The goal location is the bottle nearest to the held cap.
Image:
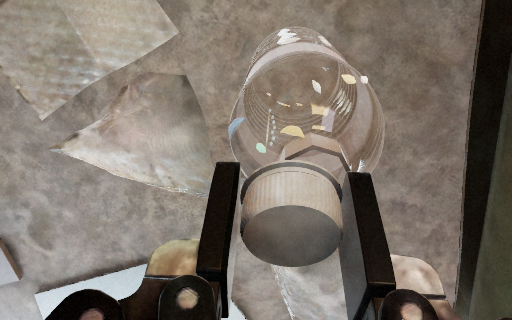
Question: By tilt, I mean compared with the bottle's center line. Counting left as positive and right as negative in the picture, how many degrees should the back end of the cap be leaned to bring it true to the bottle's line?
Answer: -3°

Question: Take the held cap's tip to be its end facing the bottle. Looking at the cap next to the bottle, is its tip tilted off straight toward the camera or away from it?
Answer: Its tip is tilted off toward the camera.

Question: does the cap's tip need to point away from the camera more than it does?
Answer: yes

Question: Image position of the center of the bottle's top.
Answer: [314, 181]

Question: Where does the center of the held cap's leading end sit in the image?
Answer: [290, 197]

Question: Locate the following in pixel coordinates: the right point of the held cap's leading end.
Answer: [342, 193]

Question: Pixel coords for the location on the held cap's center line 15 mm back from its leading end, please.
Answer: [291, 236]

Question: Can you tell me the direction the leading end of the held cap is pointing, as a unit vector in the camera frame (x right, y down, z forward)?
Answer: [0.05, -0.65, 0.75]

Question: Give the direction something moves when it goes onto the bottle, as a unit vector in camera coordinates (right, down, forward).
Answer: [0.05, -0.38, 0.92]

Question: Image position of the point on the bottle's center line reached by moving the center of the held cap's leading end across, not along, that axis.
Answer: [316, 191]

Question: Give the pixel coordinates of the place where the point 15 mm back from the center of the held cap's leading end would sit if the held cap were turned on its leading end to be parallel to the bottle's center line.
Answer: [292, 223]

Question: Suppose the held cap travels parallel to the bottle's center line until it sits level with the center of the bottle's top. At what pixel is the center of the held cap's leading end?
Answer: [290, 186]
